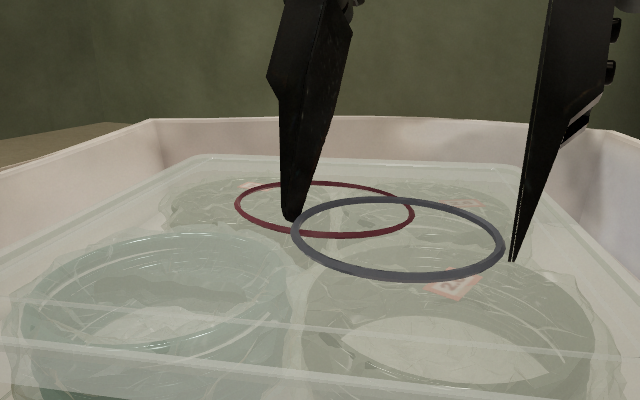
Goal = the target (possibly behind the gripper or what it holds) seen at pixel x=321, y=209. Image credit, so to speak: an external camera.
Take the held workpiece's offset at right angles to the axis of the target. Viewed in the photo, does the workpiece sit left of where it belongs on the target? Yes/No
No

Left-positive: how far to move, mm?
20 mm

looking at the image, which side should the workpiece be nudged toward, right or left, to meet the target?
left

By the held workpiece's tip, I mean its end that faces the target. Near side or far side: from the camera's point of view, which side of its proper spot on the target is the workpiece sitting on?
Near side

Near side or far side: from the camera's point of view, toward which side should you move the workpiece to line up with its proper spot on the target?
Far side

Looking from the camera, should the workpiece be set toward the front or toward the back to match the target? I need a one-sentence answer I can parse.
It should be set toward the back.
